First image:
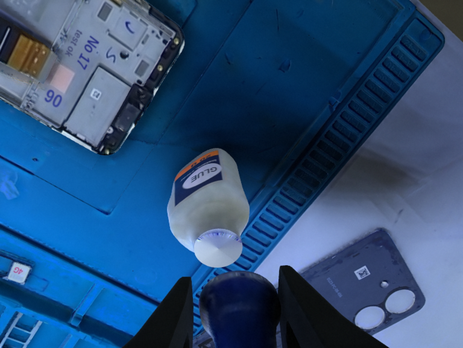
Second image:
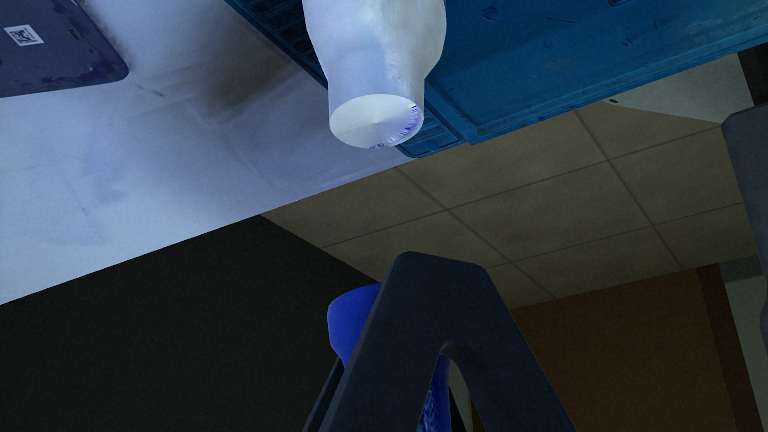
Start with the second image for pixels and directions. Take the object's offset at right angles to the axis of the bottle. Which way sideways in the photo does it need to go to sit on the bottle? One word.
left

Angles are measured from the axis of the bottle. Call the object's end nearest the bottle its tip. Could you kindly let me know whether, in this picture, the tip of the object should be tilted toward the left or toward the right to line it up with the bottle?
The tip should be tilted toward the right.

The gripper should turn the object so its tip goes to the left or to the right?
So the tip goes to the right.

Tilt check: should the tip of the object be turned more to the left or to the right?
right

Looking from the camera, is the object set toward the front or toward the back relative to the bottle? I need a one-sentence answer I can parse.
It is set toward the back.

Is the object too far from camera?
Yes

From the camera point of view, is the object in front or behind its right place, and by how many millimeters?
Behind, 5.2 mm
